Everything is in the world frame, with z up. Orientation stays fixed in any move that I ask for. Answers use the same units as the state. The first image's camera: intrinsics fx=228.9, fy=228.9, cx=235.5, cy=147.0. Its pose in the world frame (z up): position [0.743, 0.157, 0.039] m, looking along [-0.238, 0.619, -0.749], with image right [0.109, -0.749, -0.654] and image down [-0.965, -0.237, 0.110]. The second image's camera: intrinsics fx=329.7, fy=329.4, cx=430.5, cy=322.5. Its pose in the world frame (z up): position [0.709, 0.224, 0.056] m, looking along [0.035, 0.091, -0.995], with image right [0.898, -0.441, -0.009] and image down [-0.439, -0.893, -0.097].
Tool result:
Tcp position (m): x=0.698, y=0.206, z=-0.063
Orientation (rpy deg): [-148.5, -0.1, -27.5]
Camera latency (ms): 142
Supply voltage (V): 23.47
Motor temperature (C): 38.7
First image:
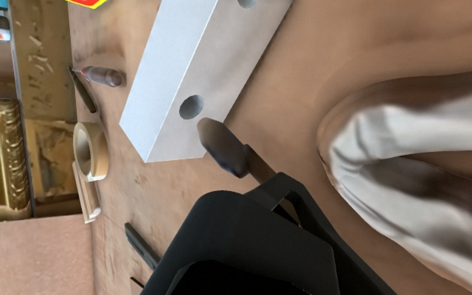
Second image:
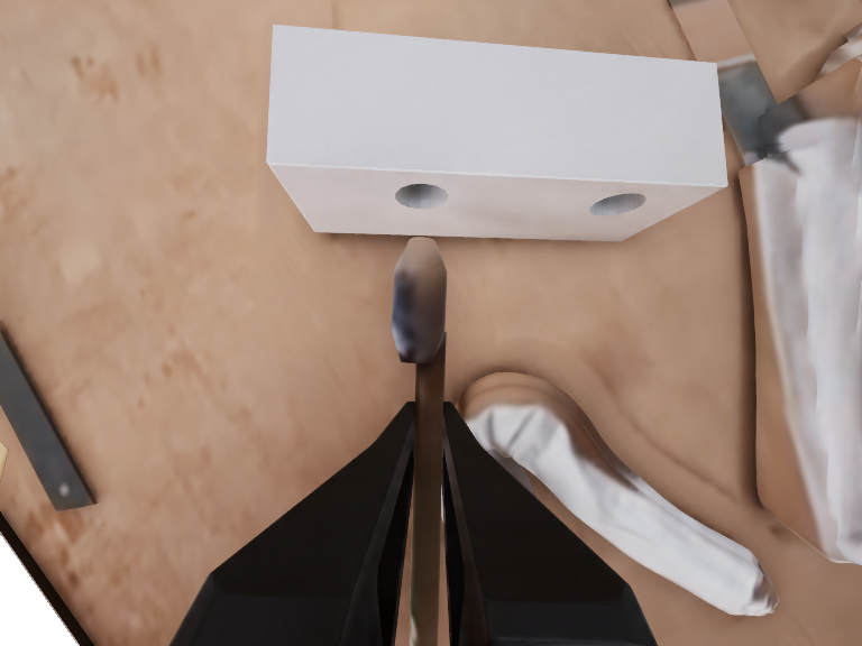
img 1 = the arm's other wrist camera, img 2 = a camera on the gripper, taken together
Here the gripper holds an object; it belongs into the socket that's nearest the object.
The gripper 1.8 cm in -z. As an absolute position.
x=0.698, y=0.206, z=-0.081

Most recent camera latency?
142 ms
